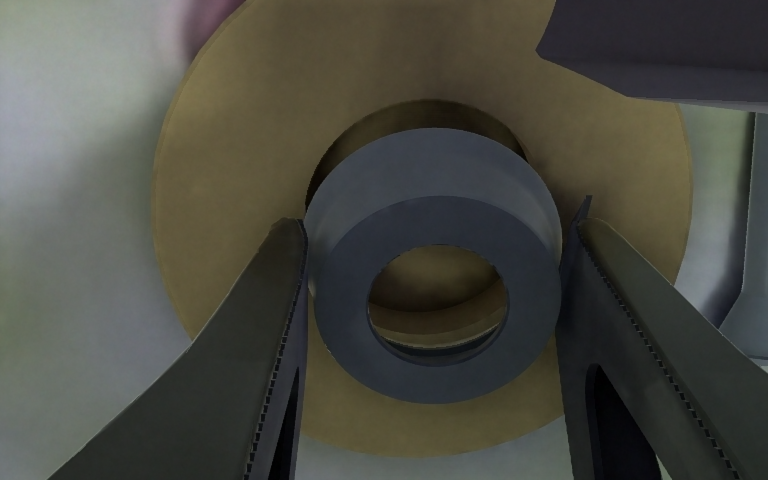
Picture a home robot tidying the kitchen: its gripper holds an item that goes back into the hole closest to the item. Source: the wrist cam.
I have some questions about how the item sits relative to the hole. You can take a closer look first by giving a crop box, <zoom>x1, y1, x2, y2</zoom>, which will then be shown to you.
<zoom>240, 10, 670, 440</zoom>
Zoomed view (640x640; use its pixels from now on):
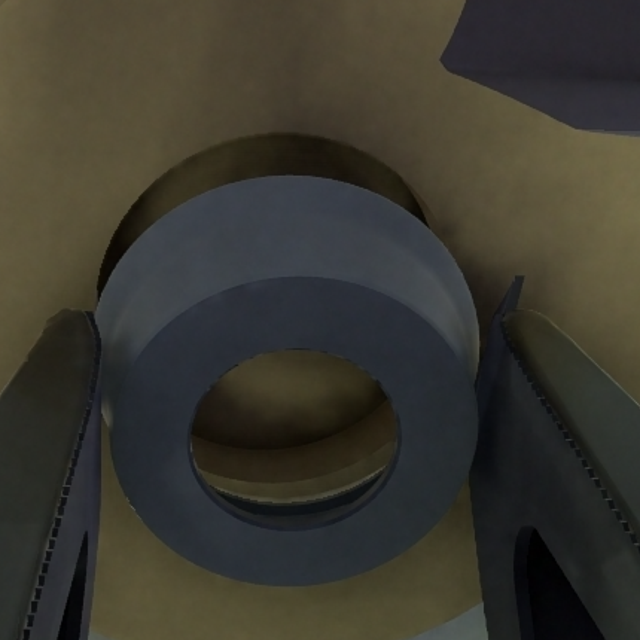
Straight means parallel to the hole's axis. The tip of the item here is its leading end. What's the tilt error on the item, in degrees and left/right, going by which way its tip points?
5.8° right
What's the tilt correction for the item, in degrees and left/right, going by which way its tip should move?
5.8° left
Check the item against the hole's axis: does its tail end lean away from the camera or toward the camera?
Away
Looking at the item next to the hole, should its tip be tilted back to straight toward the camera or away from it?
Its tip should be tilted back away from the camera.
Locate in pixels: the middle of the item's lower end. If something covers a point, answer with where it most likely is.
[284, 356]
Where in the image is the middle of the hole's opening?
[277, 315]
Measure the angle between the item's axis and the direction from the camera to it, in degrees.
28.3°
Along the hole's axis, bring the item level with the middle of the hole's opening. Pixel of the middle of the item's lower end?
[271, 320]
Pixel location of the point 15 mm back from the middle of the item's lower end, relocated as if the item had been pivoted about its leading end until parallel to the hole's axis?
[303, 414]
